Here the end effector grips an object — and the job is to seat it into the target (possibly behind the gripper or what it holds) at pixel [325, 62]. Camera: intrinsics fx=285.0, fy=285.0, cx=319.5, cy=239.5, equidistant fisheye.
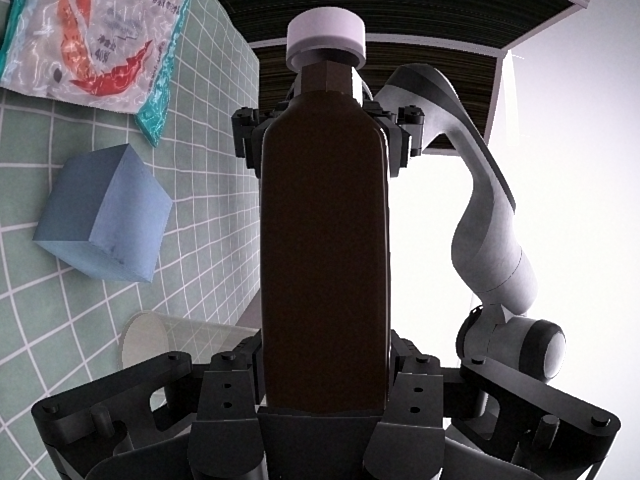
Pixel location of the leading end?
(327, 79)

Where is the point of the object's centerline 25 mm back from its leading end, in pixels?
(327, 126)

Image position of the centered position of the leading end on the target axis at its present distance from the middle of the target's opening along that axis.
(325, 78)

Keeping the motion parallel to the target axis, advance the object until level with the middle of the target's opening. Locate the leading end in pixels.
(327, 62)

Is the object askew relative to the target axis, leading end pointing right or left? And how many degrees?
0.7 degrees right

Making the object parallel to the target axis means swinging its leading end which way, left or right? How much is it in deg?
0.7 degrees left

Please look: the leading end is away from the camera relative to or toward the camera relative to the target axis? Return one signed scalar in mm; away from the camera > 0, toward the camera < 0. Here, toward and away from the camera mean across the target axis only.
0.5

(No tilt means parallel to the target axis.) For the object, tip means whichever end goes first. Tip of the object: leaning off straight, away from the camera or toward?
Away

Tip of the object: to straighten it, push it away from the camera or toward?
Toward
